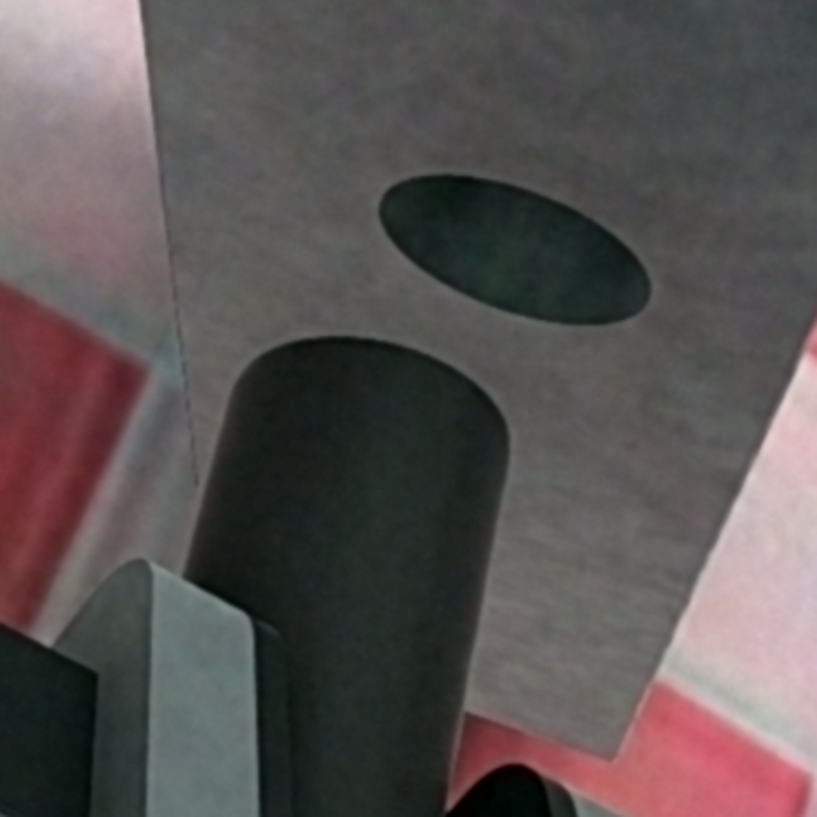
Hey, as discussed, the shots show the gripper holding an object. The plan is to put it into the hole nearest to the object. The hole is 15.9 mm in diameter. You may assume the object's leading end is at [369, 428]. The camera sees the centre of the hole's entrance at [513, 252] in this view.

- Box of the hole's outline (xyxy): [378, 174, 651, 325]
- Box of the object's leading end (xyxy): [227, 334, 512, 514]
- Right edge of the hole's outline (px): [648, 303]
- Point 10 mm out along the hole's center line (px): [455, 411]
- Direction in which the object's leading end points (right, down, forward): [0.18, -0.72, 0.67]
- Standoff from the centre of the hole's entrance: 1.41 cm
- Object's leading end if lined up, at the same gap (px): [430, 479]
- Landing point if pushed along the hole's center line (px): [456, 198]
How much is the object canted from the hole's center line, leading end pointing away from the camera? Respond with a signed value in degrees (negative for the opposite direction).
16
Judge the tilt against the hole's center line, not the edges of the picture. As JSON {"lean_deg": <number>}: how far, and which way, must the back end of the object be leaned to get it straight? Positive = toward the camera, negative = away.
{"lean_deg": -16}
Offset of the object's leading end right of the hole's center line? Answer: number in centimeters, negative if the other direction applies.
-0.40
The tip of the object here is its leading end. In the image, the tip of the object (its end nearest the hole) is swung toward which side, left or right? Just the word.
left
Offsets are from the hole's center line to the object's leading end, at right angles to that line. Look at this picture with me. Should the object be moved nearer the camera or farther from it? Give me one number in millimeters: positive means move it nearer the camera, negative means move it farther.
-3.9 mm
